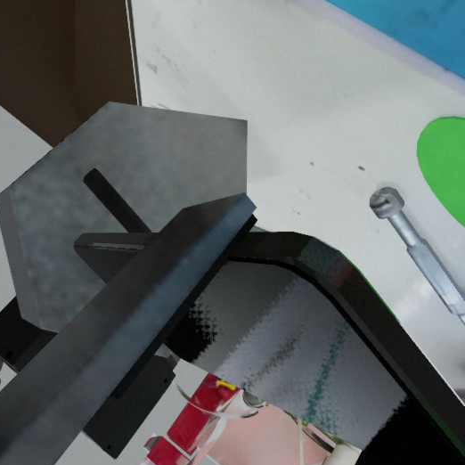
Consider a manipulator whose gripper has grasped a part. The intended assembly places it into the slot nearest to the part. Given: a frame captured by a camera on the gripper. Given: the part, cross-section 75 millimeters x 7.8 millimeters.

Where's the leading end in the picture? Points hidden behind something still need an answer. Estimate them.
[129, 296]
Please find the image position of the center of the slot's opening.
[138, 230]
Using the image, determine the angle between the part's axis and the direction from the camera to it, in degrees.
20
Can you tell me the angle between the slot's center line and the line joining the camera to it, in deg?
22
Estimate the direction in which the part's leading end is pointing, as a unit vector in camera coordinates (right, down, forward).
[-0.42, 0.03, 0.91]
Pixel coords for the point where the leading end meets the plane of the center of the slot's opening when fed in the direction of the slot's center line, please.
[113, 293]
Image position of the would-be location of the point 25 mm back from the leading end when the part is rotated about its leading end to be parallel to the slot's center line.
[151, 300]
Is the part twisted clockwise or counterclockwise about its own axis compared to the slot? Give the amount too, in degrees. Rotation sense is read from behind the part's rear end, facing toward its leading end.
1 degree counterclockwise
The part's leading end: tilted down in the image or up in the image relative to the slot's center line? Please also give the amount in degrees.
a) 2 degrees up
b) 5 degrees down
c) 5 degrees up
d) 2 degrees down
a
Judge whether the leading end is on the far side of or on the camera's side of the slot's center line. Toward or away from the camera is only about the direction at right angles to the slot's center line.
Camera's side
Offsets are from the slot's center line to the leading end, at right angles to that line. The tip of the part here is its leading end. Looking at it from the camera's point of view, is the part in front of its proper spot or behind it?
front
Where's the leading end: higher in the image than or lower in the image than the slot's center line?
Lower
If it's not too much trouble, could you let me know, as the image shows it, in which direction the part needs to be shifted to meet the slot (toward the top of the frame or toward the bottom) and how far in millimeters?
Toward the top of the frame, 31.7 mm
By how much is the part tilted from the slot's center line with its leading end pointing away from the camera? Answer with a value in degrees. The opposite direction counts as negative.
1
